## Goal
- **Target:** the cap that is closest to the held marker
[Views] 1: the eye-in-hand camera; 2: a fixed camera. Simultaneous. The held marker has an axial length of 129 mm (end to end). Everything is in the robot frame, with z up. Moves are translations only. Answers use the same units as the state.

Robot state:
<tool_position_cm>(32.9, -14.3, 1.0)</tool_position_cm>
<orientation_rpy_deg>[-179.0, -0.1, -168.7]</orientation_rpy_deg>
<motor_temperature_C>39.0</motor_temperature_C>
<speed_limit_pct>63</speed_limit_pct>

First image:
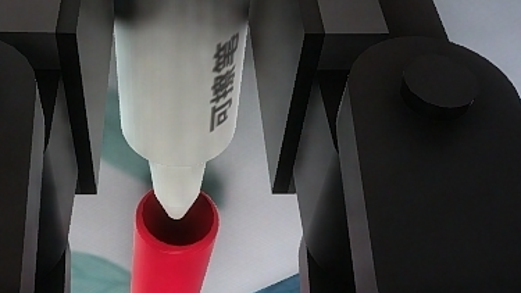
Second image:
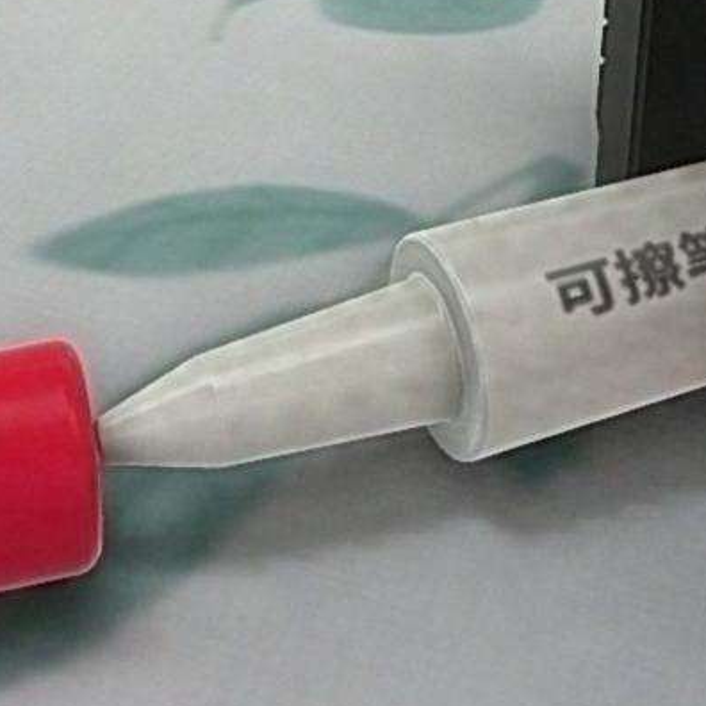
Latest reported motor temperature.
39.0 C
